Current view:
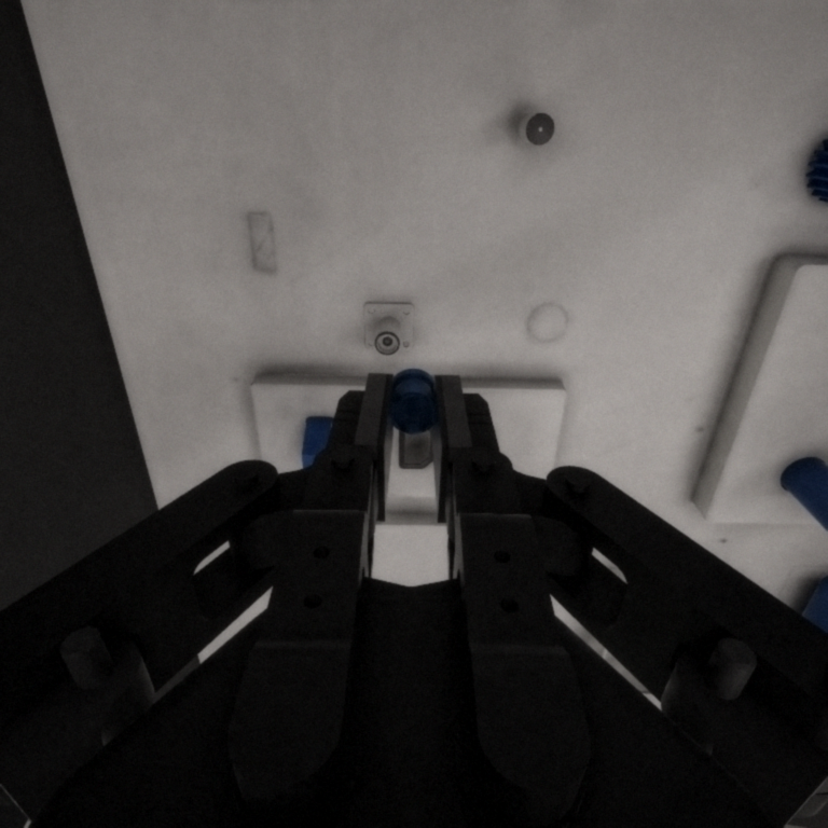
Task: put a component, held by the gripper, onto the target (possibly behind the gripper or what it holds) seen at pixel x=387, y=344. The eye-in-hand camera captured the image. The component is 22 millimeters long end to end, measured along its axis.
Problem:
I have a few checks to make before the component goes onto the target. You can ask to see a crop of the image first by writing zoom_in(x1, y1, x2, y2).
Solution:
zoom_in(330, 300, 490, 460)
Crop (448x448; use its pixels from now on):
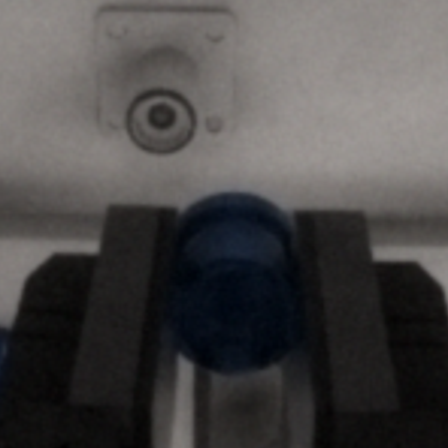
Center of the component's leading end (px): (233, 250)
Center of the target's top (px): (160, 123)
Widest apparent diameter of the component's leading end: 136 px
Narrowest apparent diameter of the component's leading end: 119 px
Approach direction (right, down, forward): [0.00, -0.49, 0.87]
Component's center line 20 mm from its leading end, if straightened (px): (232, 346)
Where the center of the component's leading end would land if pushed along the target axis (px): (234, 158)
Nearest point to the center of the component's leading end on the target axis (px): (150, 212)
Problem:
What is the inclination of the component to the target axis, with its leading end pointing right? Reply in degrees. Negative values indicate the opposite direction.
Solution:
0
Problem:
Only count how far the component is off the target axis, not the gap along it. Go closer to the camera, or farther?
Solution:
Closer.
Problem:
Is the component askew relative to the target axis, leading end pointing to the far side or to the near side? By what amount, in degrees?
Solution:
0°
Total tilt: 0°
